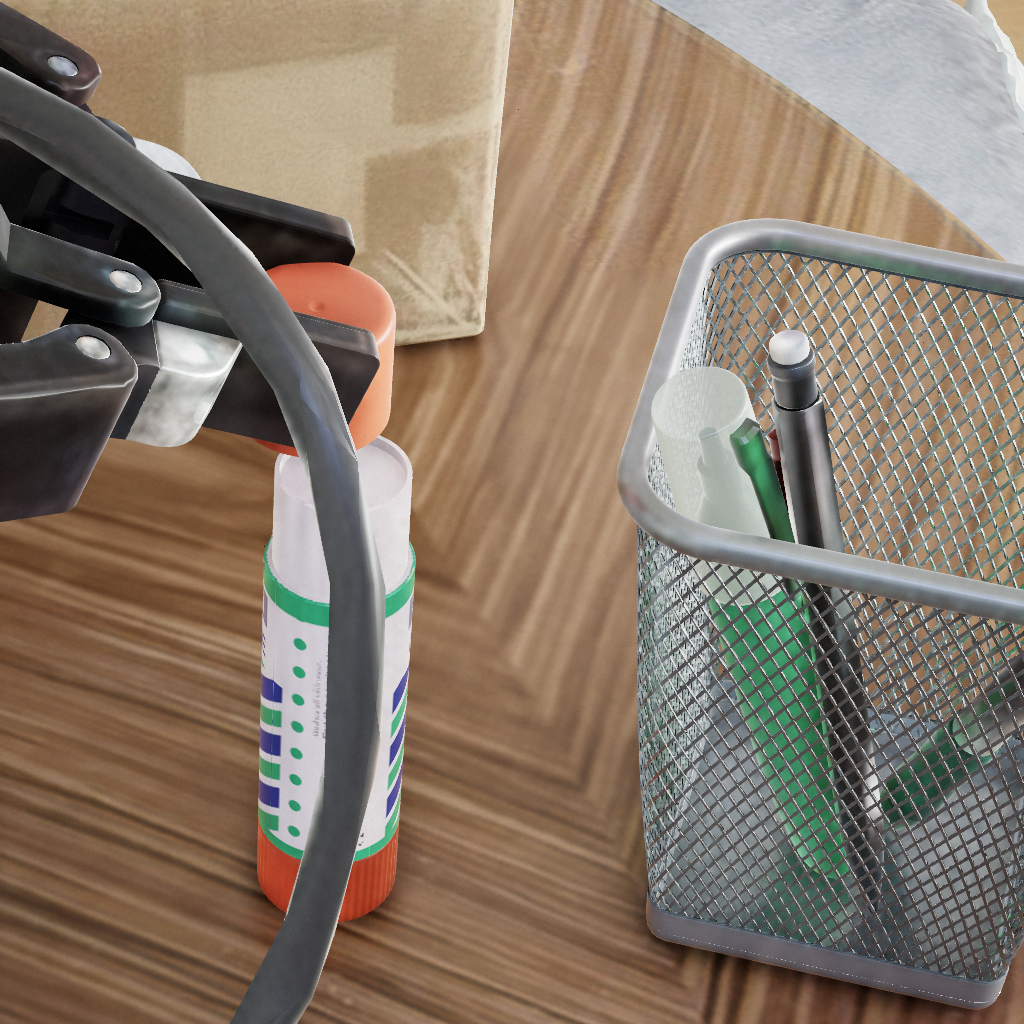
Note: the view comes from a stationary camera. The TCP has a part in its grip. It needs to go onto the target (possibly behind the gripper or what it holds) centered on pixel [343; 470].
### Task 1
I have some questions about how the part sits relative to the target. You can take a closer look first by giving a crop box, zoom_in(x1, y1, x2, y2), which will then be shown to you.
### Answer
zoom_in(170, 310, 480, 620)
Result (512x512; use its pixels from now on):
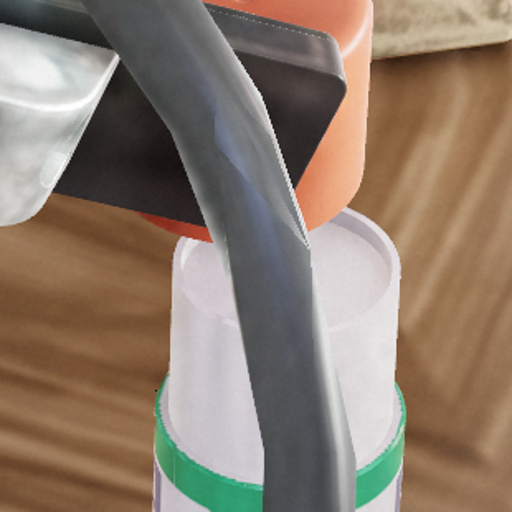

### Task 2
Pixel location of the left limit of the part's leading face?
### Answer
(103, 153)

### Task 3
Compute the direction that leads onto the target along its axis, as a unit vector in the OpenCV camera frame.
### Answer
[-0.07, 0.77, 0.63]

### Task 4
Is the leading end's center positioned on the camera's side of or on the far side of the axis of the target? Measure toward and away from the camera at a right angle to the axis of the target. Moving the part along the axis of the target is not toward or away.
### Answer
far side

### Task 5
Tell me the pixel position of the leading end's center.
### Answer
(233, 160)

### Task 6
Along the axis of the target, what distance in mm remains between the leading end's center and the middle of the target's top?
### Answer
12 mm

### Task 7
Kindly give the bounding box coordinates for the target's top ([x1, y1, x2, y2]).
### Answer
[172, 194, 400, 336]

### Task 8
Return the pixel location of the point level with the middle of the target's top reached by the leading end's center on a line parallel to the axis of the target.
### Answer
(230, 254)

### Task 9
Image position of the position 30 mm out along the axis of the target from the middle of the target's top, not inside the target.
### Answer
(297, 26)

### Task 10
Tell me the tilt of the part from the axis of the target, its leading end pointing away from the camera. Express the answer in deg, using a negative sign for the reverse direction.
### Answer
3

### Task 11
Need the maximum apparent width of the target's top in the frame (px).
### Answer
228 px

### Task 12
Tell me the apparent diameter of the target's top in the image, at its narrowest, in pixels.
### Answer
142 px

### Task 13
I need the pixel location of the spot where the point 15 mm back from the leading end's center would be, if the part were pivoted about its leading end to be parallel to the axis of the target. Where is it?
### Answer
(237, 39)

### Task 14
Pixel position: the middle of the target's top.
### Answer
(286, 264)
